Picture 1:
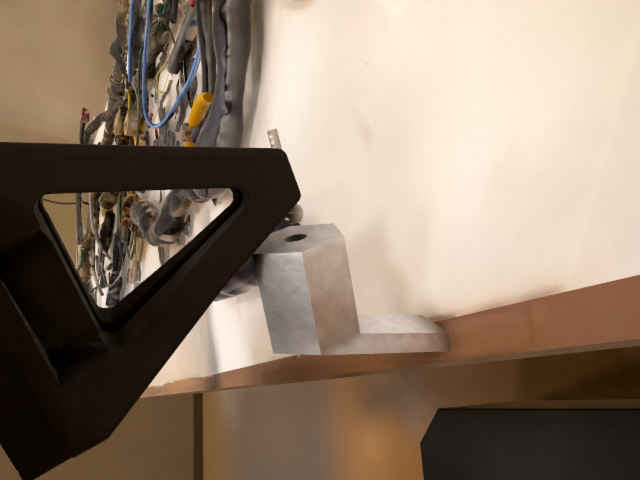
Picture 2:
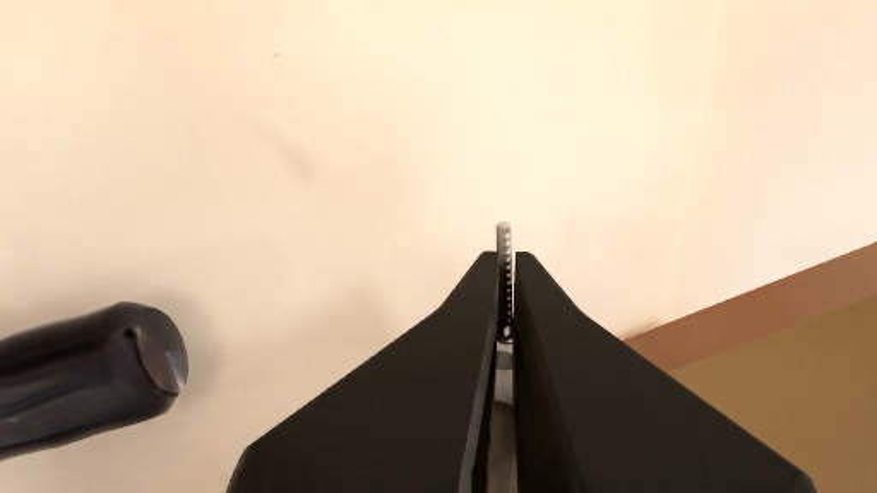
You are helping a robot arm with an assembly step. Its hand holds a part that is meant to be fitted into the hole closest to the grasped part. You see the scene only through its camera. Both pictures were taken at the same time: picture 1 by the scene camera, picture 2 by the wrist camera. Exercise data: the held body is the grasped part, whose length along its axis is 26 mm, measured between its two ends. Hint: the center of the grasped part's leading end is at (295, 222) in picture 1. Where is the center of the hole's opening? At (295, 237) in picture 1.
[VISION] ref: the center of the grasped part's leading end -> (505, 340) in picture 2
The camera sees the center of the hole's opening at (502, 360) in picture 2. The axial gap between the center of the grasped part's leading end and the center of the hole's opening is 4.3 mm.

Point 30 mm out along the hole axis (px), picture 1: (274, 130)
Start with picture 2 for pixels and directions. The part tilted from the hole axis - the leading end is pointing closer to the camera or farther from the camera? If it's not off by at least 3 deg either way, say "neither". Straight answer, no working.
neither
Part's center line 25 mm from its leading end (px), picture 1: (273, 133)
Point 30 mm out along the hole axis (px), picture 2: (517, 226)
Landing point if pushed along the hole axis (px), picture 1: (298, 237)
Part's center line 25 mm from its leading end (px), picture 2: (505, 229)
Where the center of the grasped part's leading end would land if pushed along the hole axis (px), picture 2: (503, 358)
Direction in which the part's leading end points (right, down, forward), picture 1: [0.23, 0.95, 0.20]
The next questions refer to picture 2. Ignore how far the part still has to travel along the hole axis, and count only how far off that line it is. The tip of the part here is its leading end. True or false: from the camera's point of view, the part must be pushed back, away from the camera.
False
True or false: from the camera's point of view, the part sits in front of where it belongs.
False
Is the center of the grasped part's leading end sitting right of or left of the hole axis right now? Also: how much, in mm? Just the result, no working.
Right, 0.2 mm
